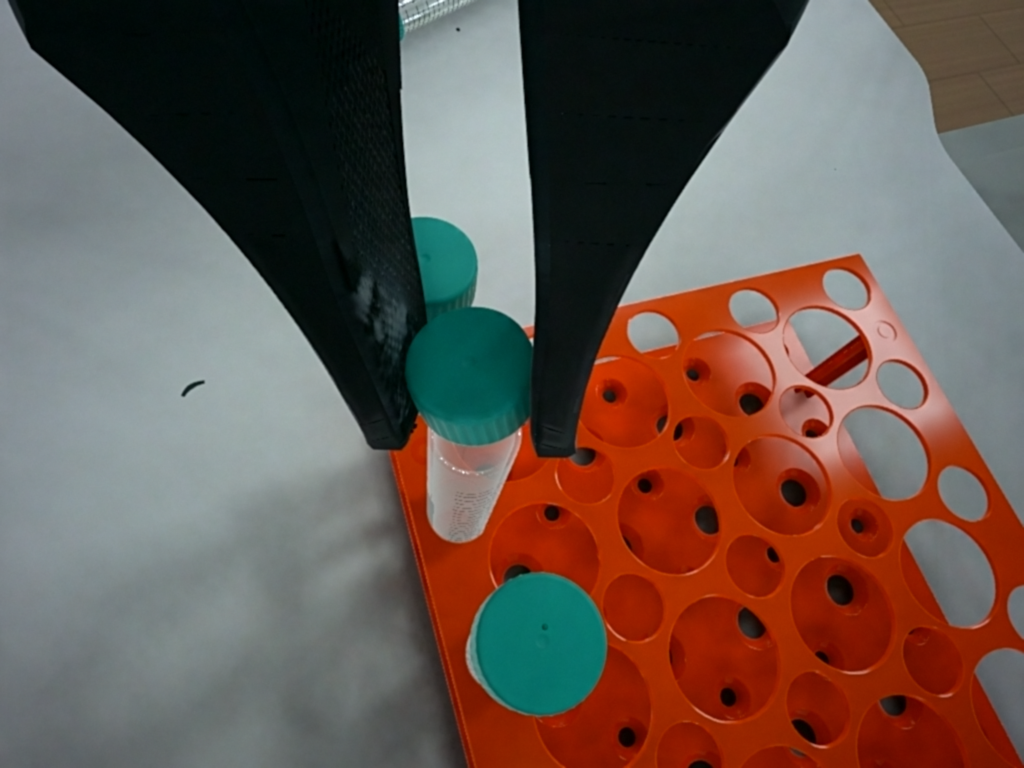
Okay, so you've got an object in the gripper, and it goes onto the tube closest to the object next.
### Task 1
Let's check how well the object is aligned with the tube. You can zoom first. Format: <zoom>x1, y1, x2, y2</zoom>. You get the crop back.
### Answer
<zoom>340, 320, 590, 570</zoom>
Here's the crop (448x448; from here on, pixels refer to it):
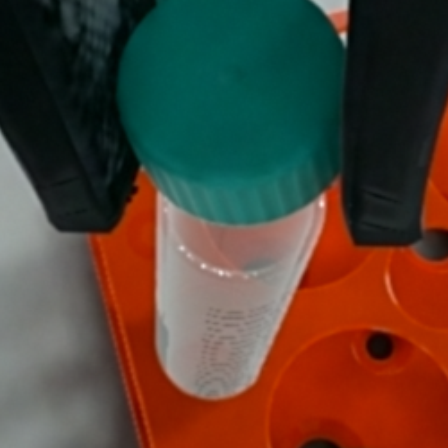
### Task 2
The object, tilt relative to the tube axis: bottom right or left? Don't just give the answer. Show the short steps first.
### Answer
Bottom at [246, 122]
10 mm back along its center line: [231, 76]
If it were straight, that would be at [255, 78]
The difference has a component of 23.5 px left
At about 11.27 px/mm, that's 23.5 / 11.27 = 2.1 mm
Its rear end leans asin(2.1 / 10) = 12° that way, so its bottom points right
Final answer: right
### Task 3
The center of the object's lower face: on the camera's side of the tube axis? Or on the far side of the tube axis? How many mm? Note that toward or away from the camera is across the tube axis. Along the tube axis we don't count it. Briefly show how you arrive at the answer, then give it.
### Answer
Bottom at [246, 122], tube at [242, 200]
Gap along the axis ≈ 5.2 mm
Pushed straight on, it lands at [242, 142]
Its miss has a component of 57.1 px away from the camera
Scale that way ≈ 9.36 px/mm
Offset = 57.1 / 9.36 = 6.1 mm
Final answer: 6.1 mm to the far side
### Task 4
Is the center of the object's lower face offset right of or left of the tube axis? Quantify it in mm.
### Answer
1.2 mm left
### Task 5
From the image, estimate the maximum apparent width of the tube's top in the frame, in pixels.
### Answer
169
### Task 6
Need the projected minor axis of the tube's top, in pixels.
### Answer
159
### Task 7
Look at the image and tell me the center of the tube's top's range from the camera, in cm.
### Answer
11.3 cm
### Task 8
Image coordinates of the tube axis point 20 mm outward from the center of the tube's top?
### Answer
[260, 121]
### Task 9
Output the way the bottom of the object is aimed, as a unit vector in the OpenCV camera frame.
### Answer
[0.08, 0.41, 0.91]
